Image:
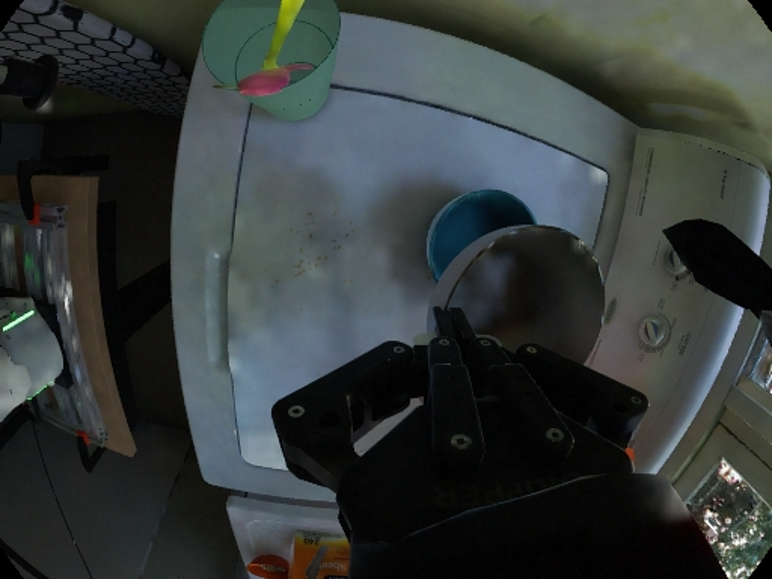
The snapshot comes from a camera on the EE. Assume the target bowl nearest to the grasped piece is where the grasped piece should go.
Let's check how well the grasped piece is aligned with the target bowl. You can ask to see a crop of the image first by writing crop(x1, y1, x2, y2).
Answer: crop(340, 90, 600, 350)
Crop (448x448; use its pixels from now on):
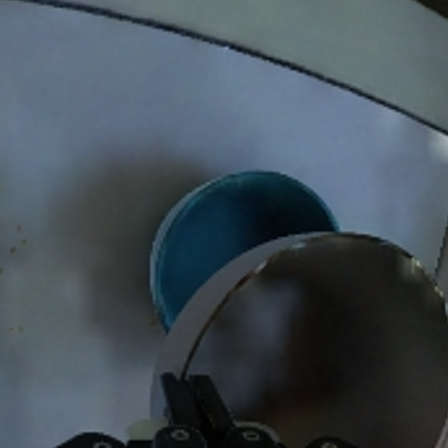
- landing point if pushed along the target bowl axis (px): [207, 312]
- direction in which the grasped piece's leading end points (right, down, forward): [-0.12, -0.27, 0.96]
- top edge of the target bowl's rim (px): [264, 176]
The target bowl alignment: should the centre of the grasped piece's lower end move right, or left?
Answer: right
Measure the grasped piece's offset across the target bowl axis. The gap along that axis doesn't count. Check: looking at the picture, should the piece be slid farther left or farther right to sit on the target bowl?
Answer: Farther right
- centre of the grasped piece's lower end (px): [260, 357]
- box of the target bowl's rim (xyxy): [160, 176, 342, 375]
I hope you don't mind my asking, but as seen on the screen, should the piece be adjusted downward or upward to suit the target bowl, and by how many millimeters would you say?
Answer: Upward, 17.9 mm
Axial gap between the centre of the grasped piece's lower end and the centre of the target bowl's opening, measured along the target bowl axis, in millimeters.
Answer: Can't tell exactly from this far: roughly 51 to 83 mm. A closer look would help.
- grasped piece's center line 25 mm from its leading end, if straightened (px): [286, 380]
